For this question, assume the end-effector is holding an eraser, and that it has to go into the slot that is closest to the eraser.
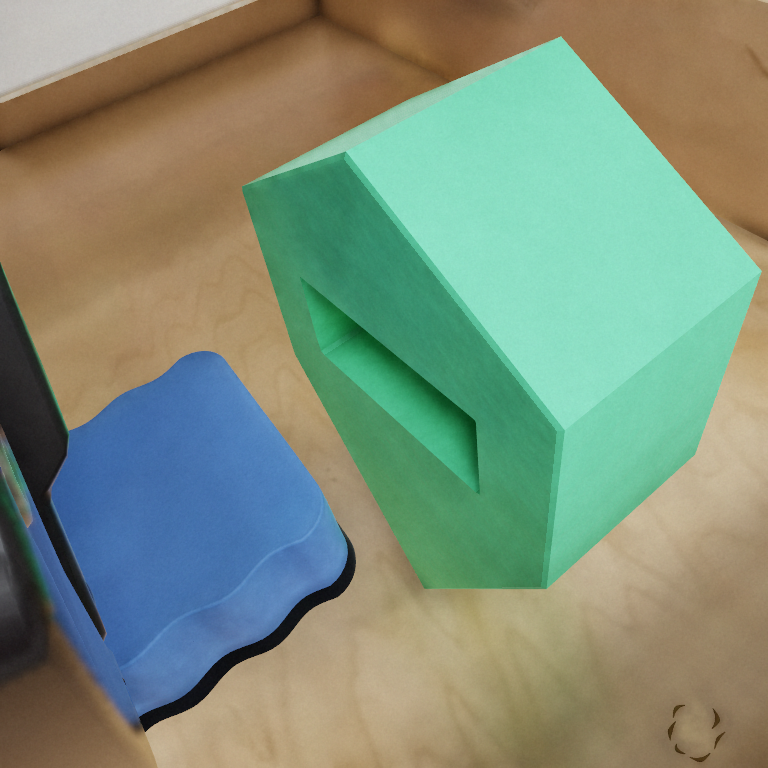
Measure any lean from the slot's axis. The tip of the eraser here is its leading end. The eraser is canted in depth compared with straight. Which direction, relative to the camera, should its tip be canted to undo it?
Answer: Away from the camera
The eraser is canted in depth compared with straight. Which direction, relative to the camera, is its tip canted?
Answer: Toward the camera
